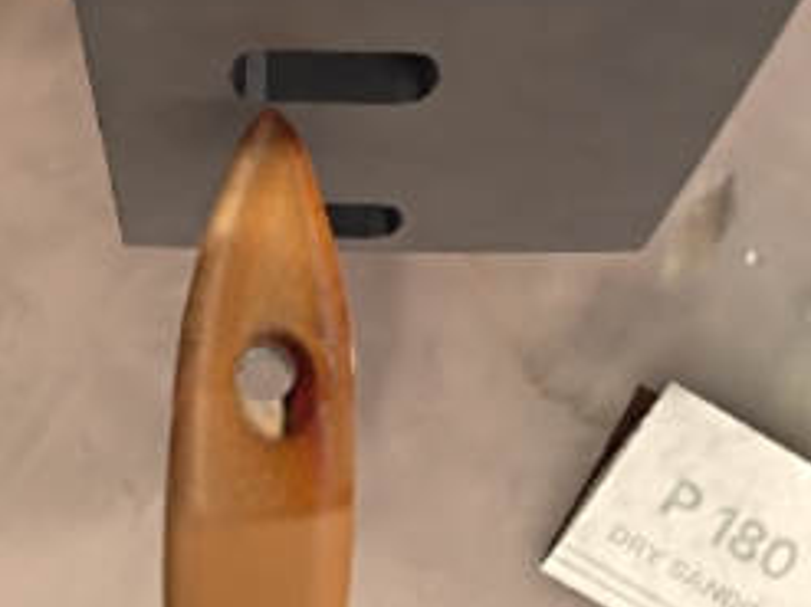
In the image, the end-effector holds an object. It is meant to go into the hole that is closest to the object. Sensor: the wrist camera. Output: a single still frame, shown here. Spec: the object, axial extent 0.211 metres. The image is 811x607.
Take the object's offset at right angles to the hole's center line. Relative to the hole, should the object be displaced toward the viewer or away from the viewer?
Toward the viewer
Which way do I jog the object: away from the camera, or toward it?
toward
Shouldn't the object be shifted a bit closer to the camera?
Yes
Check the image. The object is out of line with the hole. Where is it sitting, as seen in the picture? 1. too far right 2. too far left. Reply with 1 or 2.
2
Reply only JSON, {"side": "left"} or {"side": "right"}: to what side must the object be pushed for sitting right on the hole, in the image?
{"side": "right"}
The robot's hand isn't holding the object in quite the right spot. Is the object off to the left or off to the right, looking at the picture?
It's off to the left.
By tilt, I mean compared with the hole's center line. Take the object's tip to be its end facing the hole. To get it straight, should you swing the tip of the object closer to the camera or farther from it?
farther
